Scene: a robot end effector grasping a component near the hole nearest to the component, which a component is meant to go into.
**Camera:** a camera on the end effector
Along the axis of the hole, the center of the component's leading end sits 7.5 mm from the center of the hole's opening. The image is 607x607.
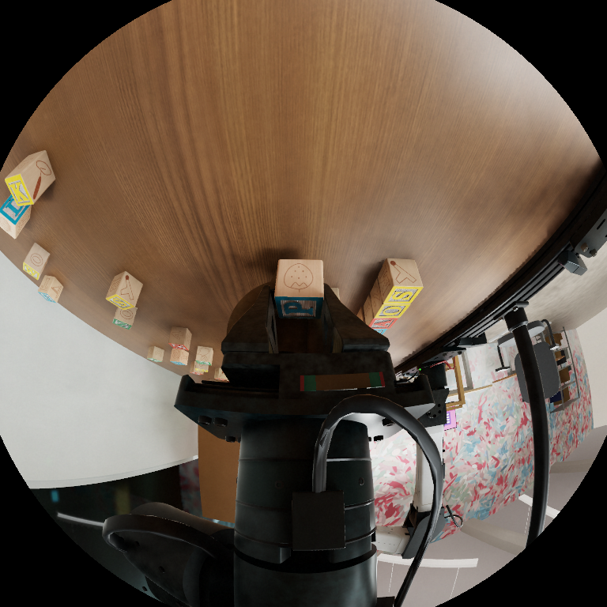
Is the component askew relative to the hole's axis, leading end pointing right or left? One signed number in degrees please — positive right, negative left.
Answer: 0

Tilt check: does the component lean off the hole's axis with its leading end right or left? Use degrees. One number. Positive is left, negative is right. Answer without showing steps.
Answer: 0
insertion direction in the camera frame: [0.01, 0.48, 0.88]

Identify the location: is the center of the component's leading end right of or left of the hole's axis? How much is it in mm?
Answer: right, 13.8 mm

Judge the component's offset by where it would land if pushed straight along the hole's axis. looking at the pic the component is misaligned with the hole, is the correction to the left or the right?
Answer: to the left

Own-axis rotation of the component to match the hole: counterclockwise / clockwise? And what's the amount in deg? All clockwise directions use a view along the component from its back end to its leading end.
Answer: 0 degrees
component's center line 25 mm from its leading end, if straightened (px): [299, 281]
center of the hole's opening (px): [284, 329]
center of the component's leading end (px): [300, 300]
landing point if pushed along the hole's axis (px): [300, 305]
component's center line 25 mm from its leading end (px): [299, 281]

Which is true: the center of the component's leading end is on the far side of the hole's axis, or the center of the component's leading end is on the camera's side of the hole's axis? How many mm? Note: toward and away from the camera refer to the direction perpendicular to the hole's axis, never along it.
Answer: far side, 18.0 mm

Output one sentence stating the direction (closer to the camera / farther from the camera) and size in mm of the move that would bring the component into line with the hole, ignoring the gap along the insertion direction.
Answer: Move it 18.0 mm closer to the camera.

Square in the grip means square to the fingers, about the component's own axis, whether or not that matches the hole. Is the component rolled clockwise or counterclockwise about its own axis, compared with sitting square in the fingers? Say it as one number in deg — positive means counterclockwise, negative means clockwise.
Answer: -2

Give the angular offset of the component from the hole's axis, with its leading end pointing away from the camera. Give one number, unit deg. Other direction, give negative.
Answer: -1
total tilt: 1 degree
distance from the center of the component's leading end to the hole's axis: 22.7 mm
